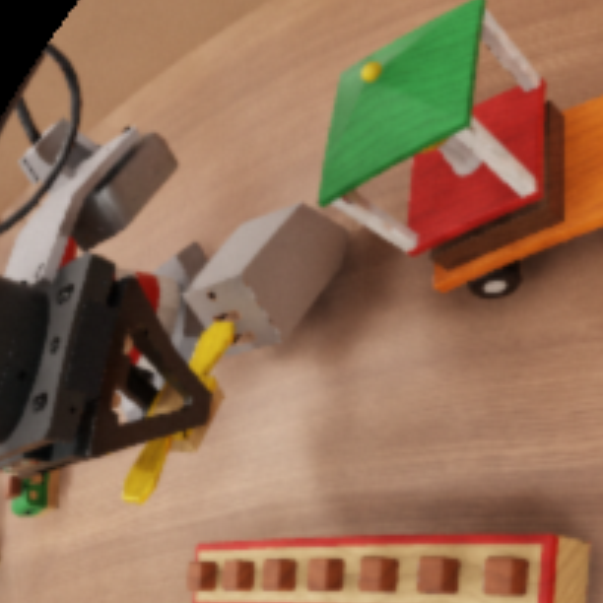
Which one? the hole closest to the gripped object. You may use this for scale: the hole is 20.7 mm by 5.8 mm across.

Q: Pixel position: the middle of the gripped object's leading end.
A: (226, 323)
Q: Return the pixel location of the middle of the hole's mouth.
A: (226, 317)
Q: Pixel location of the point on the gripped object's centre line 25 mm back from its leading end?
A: (201, 365)
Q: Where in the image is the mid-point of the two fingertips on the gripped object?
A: (187, 412)
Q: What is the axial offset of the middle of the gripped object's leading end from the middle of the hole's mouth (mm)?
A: 2.8
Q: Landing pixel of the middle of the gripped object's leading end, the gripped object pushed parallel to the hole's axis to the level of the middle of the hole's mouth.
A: (229, 319)
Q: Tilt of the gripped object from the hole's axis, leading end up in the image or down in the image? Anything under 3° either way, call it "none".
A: up
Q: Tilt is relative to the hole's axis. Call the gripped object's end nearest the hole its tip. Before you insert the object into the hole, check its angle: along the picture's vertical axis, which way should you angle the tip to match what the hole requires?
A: Down
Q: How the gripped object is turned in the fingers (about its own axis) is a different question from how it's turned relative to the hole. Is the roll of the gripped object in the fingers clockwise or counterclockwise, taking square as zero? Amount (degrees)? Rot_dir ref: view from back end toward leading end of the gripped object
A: Can't tell exactly from this view: somewhere between 36° clockwise and 5° clockwise. I'd look again from closer, or from another side.
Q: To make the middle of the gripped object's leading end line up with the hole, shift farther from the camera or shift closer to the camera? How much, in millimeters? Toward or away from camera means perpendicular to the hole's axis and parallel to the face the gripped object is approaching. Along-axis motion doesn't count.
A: Unclear from this view: probably between 8.0 mm closer and 4.0 mm farther. I'd look again from closer, or from another side.
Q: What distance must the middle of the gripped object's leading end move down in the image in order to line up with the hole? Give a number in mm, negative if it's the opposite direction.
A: -1.7
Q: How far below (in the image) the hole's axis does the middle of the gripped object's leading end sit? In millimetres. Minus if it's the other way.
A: 1.7
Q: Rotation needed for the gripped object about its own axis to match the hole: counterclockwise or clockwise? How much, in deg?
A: Hard to tell from this view: probably between 4° clockwise and 27° counterclockwise. I'd look again from closer, or from another side.
